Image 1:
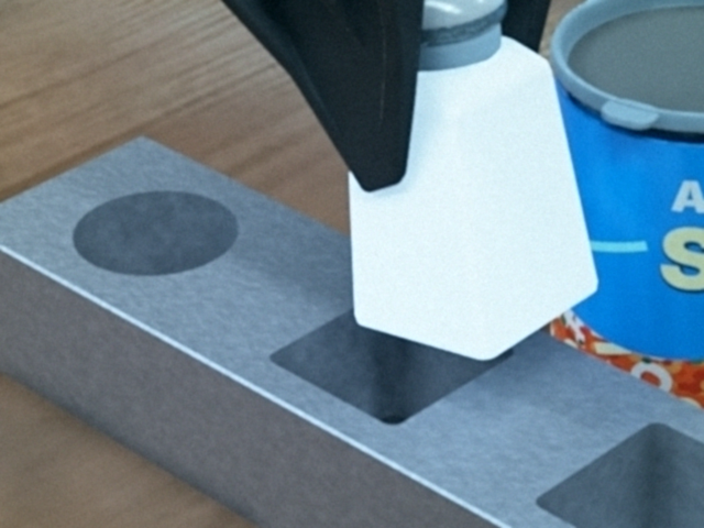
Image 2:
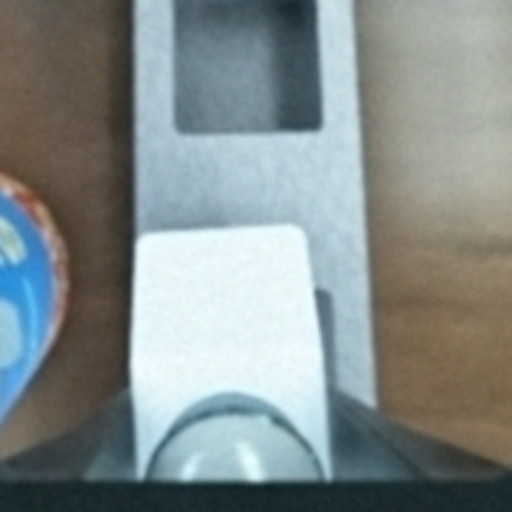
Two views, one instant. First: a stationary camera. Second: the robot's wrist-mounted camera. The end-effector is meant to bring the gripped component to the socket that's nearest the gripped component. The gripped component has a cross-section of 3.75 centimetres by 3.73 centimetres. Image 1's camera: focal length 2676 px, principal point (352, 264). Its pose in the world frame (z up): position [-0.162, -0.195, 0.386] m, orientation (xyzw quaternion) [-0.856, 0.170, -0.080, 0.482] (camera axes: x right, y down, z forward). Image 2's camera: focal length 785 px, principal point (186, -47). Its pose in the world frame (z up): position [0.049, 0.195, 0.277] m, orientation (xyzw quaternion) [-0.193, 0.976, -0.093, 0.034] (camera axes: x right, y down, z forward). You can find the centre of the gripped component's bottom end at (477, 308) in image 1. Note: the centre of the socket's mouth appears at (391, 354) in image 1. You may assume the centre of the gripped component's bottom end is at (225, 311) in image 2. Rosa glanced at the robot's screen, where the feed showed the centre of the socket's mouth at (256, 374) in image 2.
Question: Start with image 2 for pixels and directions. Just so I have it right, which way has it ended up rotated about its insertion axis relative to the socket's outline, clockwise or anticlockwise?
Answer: Anticlockwise
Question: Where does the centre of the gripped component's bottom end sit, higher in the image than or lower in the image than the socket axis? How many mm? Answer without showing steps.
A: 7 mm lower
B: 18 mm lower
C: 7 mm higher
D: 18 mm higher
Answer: D
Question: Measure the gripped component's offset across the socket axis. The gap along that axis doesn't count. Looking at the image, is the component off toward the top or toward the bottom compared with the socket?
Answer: It's off toward the top of the image.
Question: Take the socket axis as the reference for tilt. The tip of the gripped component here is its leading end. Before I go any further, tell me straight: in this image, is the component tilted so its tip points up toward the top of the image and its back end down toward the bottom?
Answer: Yes
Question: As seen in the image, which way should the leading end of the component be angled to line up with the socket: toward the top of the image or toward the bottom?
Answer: bottom
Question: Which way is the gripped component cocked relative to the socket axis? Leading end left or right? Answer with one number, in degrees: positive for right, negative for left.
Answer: 0
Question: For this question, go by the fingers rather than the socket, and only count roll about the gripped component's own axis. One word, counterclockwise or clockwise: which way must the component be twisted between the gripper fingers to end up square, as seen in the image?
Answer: clockwise
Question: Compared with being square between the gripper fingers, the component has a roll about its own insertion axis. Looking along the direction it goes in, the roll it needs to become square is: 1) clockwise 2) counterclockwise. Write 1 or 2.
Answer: 1
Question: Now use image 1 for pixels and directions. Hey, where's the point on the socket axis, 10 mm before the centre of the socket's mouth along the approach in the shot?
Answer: (390, 315)
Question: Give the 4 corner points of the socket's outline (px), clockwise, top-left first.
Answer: (263, 358), (389, 287), (519, 351), (393, 428)
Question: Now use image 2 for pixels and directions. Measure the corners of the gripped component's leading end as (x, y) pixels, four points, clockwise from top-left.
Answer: (138, 233), (301, 224), (313, 390), (148, 399)
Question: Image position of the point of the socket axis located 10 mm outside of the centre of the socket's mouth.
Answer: (259, 388)
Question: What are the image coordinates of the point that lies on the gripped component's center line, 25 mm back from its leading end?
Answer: (228, 365)
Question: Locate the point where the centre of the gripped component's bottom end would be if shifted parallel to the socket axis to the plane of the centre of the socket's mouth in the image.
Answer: (224, 294)
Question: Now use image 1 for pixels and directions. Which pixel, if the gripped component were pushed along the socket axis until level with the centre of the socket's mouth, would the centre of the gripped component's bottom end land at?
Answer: (477, 372)
